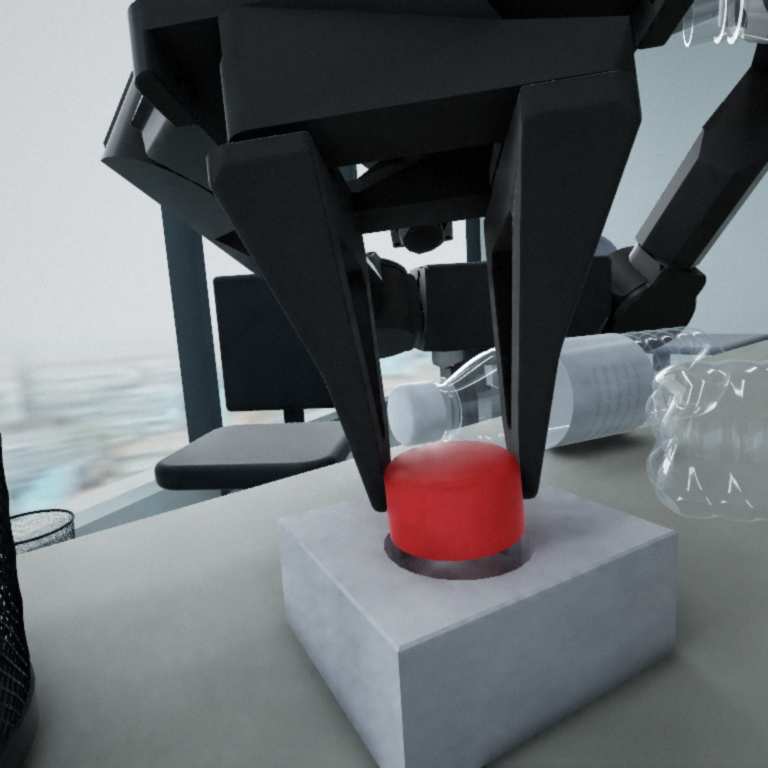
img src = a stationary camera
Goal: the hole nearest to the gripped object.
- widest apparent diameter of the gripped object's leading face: 136 px
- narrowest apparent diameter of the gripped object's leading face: 62 px

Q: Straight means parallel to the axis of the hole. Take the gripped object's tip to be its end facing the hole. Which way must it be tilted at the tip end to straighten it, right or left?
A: left

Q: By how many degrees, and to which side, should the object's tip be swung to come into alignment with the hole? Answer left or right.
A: 3 degrees, left
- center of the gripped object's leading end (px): (456, 526)
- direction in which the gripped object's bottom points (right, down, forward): [0.12, 0.98, 0.17]
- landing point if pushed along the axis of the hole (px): (457, 539)
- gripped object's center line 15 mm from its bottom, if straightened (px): (453, 462)
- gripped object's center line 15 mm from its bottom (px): (449, 463)
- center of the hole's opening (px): (457, 541)

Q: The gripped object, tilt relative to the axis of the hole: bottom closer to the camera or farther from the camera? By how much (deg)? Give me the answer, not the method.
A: farther, 2°

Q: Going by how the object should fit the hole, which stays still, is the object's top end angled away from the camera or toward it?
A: The top end is angled 2 degrees toward the camera.
